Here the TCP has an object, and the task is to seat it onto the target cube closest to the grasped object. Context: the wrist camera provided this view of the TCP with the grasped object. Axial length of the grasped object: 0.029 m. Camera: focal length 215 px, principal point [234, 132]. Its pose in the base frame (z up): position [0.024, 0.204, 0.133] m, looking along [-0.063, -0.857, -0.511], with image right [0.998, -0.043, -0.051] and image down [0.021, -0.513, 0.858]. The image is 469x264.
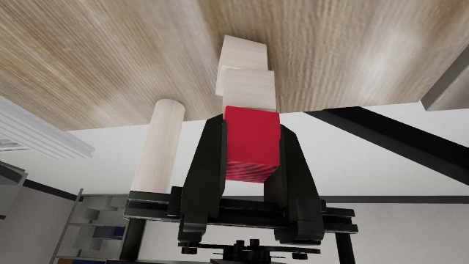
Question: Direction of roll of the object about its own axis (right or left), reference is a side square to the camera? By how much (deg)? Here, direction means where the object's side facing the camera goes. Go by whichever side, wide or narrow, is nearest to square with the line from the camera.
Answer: Right, 13°
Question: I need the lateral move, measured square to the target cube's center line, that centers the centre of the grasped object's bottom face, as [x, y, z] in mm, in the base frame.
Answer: [0.2, -5.9, 0.0]
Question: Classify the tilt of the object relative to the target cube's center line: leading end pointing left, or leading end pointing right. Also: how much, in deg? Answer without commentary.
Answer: Left, 1°
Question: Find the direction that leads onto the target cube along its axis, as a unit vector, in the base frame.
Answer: [0.00, 0.00, -1.00]
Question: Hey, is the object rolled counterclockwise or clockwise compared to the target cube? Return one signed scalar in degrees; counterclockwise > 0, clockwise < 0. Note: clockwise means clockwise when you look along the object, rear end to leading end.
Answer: -10
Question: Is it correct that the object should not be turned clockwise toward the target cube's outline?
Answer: Yes
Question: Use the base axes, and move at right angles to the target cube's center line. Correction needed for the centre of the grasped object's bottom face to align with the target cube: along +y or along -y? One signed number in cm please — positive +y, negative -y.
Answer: -0.6
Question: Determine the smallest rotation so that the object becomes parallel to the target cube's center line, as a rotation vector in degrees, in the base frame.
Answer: [-1, -1, 0]
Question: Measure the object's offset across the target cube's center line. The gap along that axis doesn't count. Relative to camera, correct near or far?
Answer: Far
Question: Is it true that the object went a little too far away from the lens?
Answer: No
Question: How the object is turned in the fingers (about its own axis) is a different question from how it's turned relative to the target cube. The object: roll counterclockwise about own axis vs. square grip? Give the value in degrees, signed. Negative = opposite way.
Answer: 0
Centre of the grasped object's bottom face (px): [247, 123]
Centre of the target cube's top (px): [247, 122]
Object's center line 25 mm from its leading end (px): [246, 165]
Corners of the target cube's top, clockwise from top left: [221, 106], [276, 109], [268, 136], [223, 133]
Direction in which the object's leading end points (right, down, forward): [0.04, -0.87, 0.49]
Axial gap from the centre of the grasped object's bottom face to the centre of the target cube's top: 0.4 cm
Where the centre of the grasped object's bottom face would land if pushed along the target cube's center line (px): [247, 116]
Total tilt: 1°
